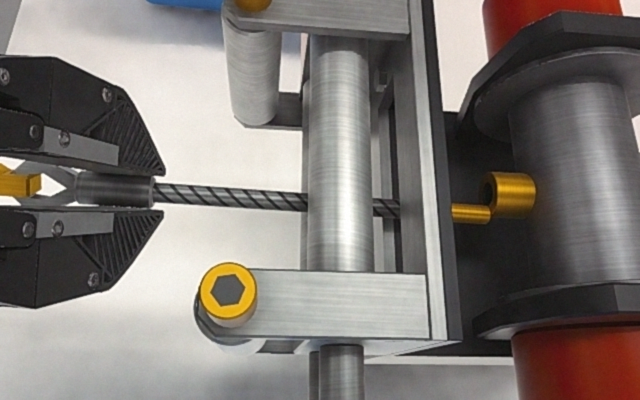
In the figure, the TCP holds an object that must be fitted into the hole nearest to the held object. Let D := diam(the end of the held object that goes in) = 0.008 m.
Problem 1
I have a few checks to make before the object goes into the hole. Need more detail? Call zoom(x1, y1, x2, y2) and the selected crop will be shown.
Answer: zoom(430, 160, 530, 260)
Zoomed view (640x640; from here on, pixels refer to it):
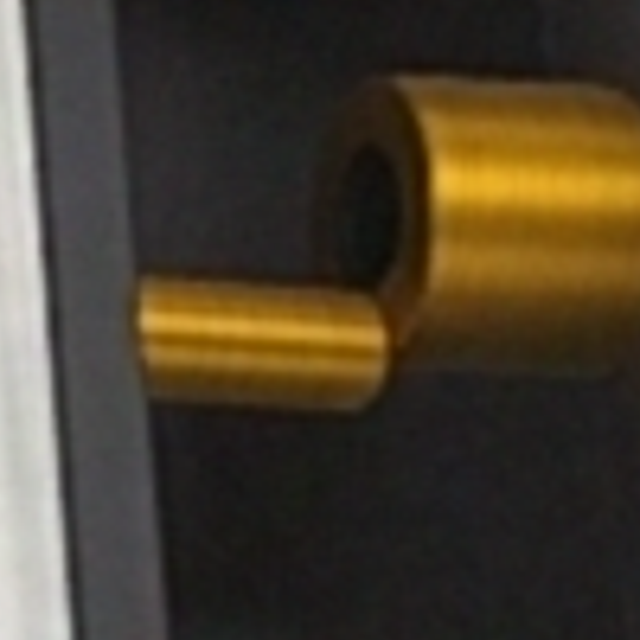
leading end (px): (365, 352)
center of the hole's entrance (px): (368, 221)
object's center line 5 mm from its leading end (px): (296, 347)
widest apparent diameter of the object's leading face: 117 px
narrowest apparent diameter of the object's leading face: 58 px
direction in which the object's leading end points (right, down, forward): [0.98, 0.07, 0.17]
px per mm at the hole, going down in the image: 14.5

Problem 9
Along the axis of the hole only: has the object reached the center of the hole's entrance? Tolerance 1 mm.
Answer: yes
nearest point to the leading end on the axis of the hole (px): (361, 221)
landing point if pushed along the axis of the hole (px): (372, 352)
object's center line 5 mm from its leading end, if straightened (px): (294, 349)

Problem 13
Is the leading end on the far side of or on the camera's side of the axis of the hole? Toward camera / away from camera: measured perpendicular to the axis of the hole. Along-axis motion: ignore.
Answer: camera's side

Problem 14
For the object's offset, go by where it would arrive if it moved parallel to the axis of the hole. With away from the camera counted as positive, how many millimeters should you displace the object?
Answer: 1.6 mm
